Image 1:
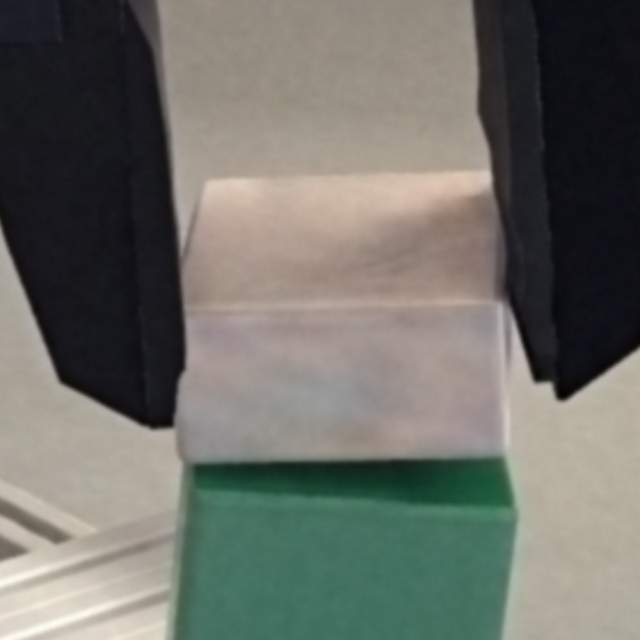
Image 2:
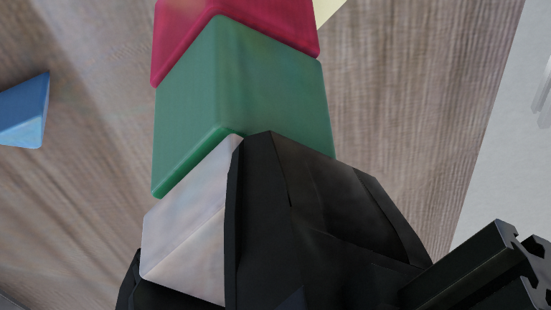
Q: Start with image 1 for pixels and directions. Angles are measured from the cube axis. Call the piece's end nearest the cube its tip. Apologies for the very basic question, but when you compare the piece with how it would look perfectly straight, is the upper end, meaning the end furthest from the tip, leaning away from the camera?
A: No
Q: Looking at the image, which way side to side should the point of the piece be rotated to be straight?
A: Left
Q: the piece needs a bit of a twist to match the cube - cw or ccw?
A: ccw
